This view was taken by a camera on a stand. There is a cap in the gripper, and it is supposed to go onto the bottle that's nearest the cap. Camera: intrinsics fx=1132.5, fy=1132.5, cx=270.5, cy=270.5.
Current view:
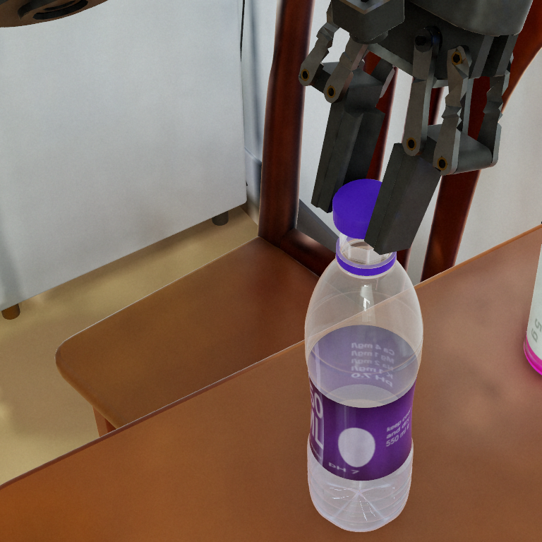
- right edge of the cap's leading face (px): (398, 215)
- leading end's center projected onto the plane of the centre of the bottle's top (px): (365, 229)
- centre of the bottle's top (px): (366, 233)
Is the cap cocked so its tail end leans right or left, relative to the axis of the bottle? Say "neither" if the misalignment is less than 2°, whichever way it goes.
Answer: left
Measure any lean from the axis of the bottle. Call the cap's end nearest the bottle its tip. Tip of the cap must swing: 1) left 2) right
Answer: 1
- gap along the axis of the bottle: 8.8 mm
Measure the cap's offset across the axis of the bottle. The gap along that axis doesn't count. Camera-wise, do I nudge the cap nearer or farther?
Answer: nearer
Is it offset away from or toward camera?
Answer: Away
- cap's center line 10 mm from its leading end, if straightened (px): (365, 201)
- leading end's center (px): (365, 216)
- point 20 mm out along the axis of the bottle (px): (367, 203)
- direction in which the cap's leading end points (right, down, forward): [0.13, 0.68, 0.72]
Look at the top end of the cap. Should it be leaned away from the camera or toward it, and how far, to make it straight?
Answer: Away from the camera, 3 degrees
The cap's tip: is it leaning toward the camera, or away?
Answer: away
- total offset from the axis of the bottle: 3.3 mm
